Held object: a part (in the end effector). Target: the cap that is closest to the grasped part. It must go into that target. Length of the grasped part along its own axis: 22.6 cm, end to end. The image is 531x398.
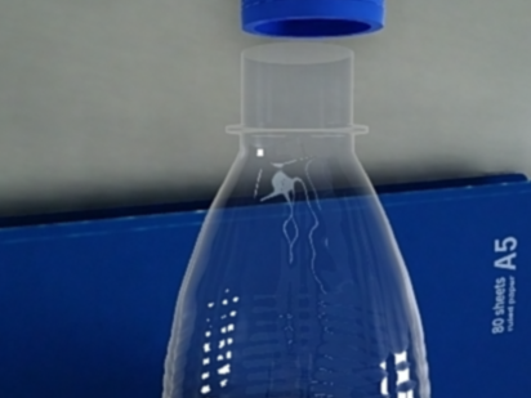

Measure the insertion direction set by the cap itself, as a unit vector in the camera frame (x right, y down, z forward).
[-0.01, -0.99, -0.14]

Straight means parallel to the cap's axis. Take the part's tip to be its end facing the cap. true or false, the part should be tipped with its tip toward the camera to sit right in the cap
true

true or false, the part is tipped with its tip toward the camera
false

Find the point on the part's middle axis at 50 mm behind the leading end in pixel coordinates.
(296,274)

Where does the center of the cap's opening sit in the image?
(312,28)

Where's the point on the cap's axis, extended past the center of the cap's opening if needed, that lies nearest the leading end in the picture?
(311,54)

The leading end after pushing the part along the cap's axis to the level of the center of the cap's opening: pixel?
(297,28)

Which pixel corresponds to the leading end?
(297,54)

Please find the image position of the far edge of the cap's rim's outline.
(311,36)
